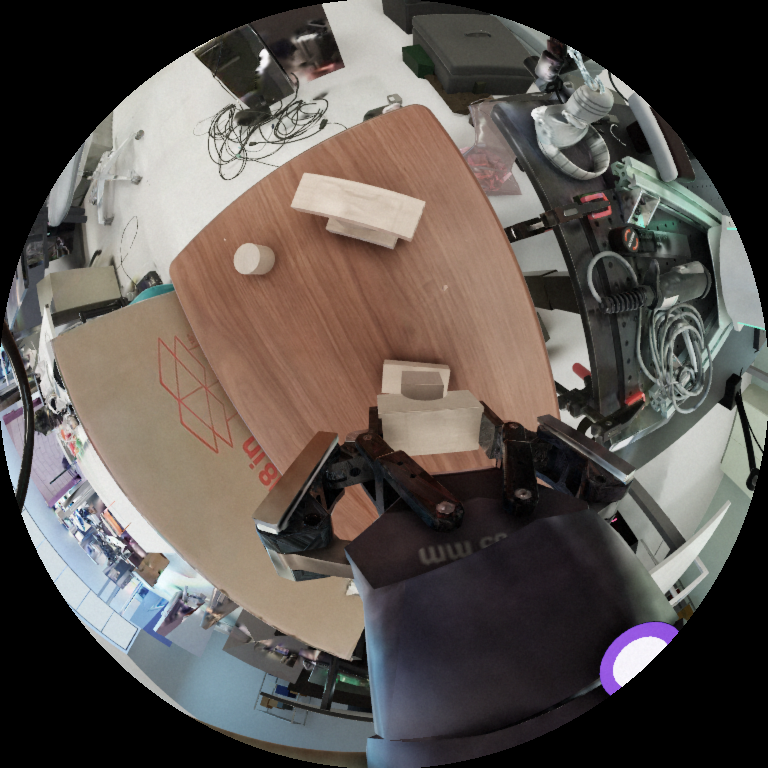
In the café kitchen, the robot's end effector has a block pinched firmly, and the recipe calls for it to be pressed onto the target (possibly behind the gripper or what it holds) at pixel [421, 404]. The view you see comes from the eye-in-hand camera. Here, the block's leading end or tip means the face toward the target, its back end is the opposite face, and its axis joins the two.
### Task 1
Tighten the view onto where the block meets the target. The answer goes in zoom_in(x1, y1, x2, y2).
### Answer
zoom_in(330, 340, 480, 490)
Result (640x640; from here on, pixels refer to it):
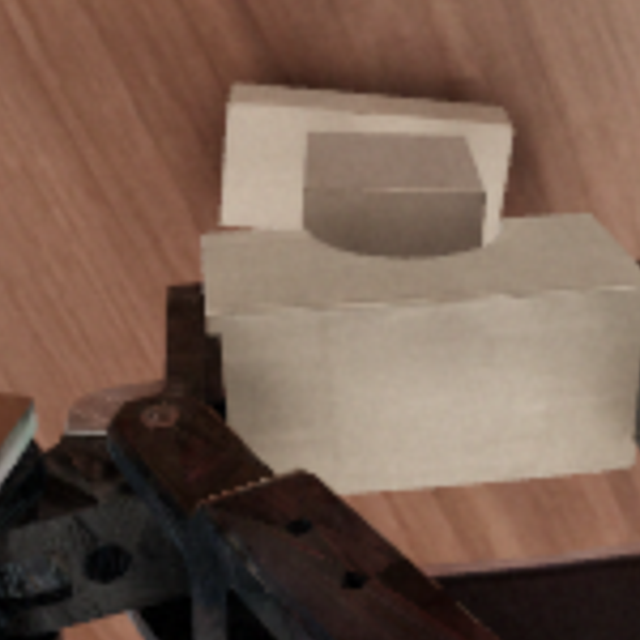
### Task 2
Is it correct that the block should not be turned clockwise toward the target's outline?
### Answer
No
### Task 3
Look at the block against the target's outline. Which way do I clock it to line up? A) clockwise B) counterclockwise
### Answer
A
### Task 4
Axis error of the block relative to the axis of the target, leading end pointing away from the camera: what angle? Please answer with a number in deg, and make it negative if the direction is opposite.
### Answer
1
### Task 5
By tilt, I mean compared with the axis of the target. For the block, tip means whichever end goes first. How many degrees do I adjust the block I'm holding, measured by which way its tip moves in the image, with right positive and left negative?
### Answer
7°
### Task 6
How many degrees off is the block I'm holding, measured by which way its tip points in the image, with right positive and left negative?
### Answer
-7°
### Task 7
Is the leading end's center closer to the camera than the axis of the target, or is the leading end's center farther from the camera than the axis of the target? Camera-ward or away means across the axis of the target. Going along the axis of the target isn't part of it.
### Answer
farther
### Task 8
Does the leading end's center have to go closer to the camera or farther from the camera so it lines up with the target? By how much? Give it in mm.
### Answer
3 mm closer
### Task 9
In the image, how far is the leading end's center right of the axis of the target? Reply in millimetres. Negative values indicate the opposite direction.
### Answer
1
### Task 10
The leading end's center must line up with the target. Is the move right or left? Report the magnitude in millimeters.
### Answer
1 mm left
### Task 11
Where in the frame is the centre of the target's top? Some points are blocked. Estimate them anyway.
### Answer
[390, 276]
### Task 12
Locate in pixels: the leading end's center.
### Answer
[400, 309]
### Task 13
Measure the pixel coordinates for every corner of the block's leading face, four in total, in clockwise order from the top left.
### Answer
[201, 231], [591, 211], [576, 376], [209, 401]
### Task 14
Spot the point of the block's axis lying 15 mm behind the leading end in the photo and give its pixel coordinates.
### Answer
[419, 352]
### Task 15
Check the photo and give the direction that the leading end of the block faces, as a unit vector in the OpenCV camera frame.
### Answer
[-0.04, -0.31, 0.95]
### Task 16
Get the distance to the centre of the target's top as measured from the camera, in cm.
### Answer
18.2 cm
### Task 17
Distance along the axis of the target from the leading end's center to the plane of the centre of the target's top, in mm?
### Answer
6 mm
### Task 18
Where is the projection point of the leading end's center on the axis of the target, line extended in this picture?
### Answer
[392, 292]
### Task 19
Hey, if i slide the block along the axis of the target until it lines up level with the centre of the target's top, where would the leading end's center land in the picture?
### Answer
[398, 293]
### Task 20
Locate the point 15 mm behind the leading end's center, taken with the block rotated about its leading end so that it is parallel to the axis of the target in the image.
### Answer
[406, 355]
